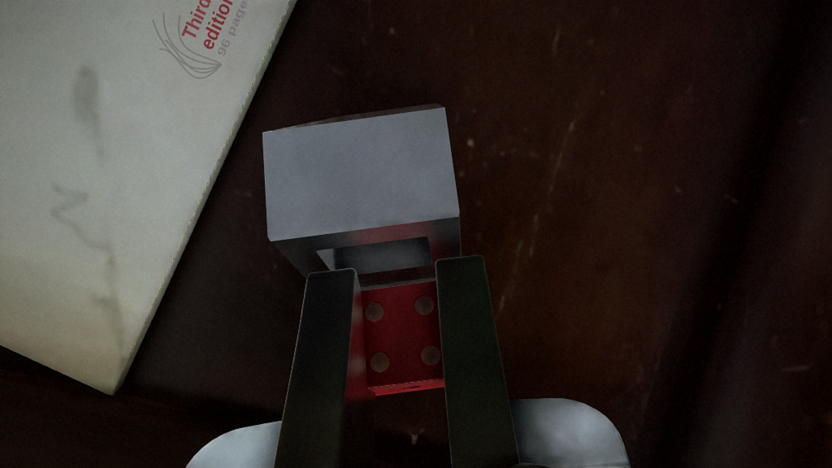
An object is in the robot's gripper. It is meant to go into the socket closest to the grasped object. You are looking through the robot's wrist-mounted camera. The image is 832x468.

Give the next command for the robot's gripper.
Shift the object 3 mm left and 9 mm closer to the camera. Then guide it straight in.
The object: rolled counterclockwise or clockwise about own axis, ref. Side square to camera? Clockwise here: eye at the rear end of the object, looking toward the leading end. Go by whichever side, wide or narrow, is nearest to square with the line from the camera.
counterclockwise
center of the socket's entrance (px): (378, 258)
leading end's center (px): (401, 295)
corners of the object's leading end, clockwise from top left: (348, 291), (444, 278), (448, 298), (363, 309)
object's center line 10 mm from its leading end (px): (408, 356)
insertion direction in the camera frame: [-0.11, -0.95, 0.30]
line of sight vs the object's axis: 78°
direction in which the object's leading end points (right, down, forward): [-0.12, -0.95, 0.30]
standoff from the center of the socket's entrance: 4 mm
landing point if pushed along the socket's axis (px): (398, 271)
